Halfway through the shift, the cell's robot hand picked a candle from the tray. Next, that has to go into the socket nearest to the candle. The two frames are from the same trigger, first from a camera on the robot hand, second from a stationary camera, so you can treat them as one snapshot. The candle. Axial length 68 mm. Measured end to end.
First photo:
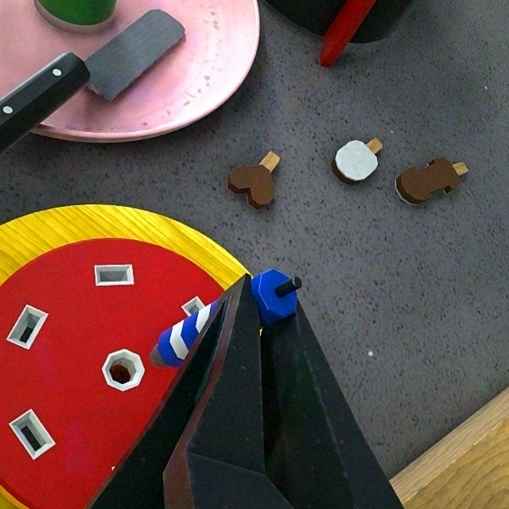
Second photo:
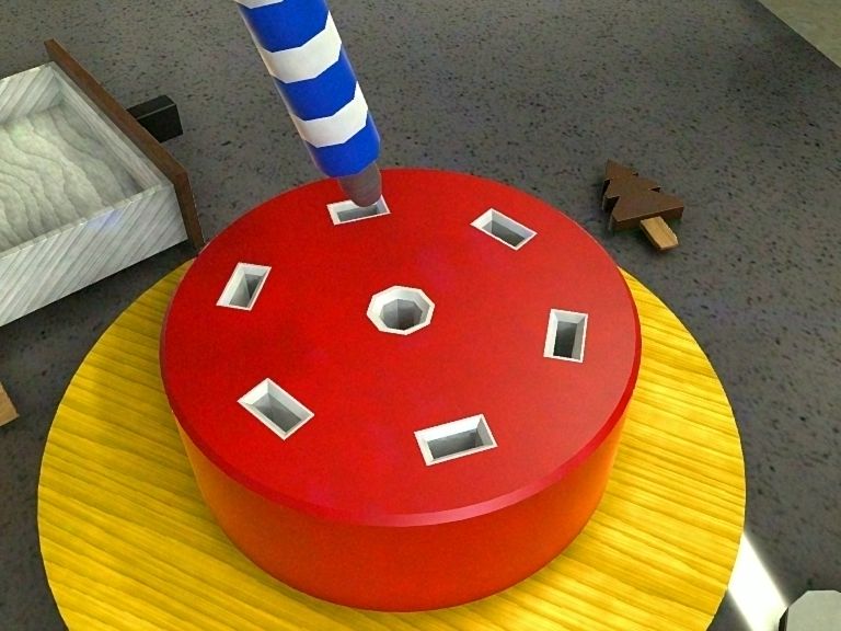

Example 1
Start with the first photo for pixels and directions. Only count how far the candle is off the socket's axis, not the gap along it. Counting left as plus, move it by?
5 mm
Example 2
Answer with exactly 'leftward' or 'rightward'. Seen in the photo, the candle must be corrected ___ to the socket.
leftward
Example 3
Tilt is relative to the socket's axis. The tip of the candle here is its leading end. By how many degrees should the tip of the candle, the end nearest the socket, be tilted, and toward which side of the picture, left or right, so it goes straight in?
15.5° to the right
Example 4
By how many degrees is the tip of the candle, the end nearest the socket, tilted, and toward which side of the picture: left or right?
15.5° to the left
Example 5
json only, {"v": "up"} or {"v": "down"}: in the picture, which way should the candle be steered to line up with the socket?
{"v": "up"}
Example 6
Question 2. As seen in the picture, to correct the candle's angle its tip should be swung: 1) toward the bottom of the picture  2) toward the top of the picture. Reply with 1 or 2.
2
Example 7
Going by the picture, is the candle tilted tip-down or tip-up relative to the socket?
tip-down
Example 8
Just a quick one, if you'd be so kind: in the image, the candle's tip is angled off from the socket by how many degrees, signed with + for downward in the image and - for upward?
+3.3°
